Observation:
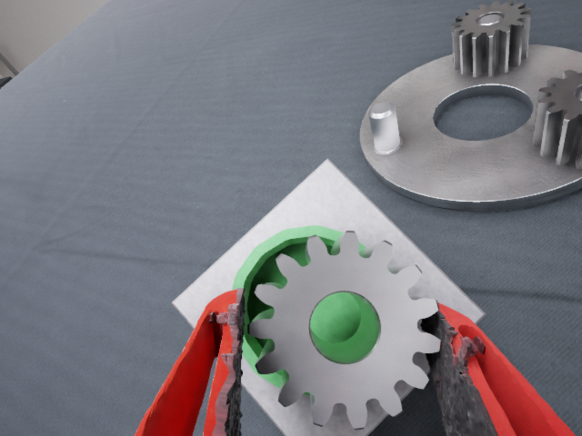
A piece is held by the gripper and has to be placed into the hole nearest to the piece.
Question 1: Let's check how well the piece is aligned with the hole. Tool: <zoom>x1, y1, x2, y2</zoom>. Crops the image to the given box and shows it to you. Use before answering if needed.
<zoom>210, 136, 510, 436</zoom>
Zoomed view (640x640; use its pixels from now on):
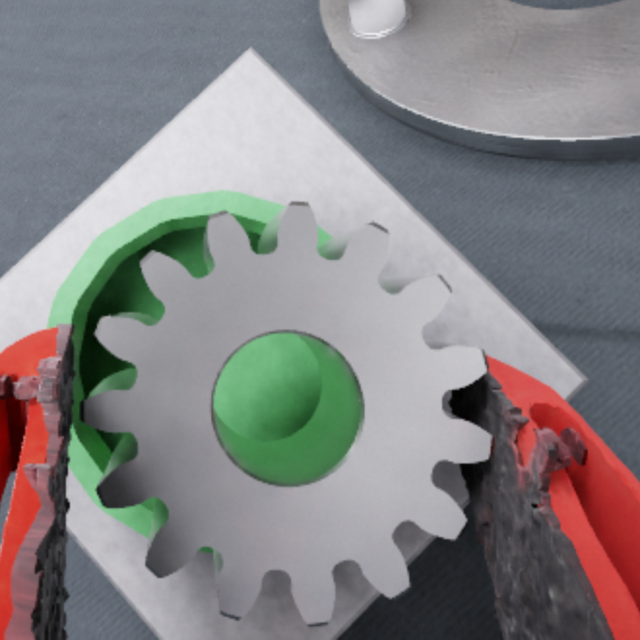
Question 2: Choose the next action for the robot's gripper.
Shift the piece 6.3 mm to the left and 1.7 mm toward the top of the picture. Then slide it straight in.
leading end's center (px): [264, 382]
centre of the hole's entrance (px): [216, 365]
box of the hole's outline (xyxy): [62, 214, 369, 528]
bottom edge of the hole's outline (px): [217, 529]
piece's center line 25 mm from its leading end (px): [286, 406]
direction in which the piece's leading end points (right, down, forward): [0.02, 0.15, 0.99]
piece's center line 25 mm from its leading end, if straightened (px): [280, 399]
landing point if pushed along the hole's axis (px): [260, 378]
